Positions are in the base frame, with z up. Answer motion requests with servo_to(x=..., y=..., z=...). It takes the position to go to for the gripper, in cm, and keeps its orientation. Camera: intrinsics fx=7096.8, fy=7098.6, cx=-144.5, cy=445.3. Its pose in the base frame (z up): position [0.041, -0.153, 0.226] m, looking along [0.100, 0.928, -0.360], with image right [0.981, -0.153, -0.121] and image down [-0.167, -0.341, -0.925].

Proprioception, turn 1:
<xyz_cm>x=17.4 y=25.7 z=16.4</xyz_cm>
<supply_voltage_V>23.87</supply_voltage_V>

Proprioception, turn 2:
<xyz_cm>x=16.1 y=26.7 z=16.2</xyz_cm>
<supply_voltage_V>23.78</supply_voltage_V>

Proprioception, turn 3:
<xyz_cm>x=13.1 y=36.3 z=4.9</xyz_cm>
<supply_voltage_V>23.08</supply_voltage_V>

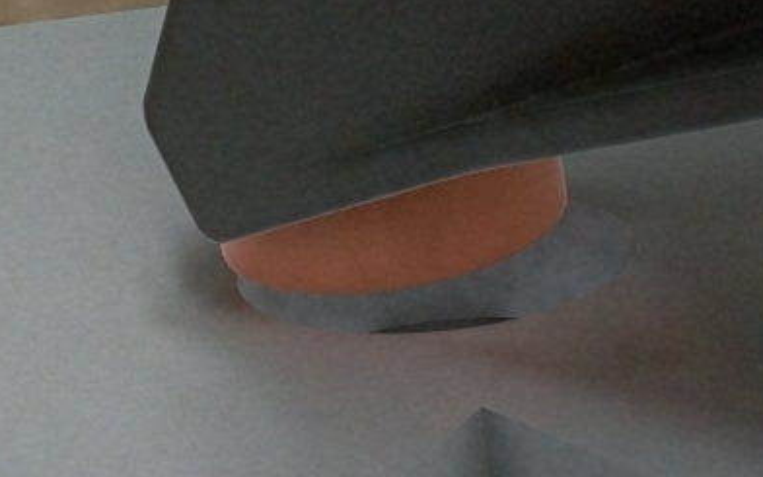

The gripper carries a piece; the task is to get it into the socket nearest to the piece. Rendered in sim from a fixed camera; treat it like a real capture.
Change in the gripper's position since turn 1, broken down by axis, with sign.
x=-4.3 y=10.6 z=-11.5

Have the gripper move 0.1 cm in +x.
servo_to(x=13.2, y=36.3, z=4.9)

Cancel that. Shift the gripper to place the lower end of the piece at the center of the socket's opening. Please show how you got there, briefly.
Now at x=13.1 y=36.3 z=4.9
Move by x=0.3 y=-0.2 z=-0.3
x: 13.1 + 0.3 = 13.4
y: 36.3 - 0.2 = 36.1
z: 4.9 - 0.3 = 4.6
Final answer: servo_to(x=13.4, y=36.1, z=4.6)
